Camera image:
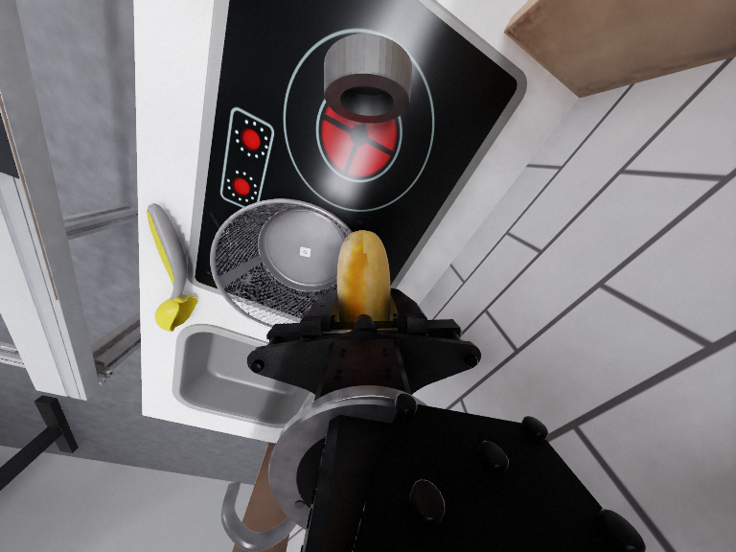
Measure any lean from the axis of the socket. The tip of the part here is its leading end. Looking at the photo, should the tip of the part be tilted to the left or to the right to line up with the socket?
To the right.

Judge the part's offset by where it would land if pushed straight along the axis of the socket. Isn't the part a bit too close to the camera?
No

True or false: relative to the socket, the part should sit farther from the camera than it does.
False
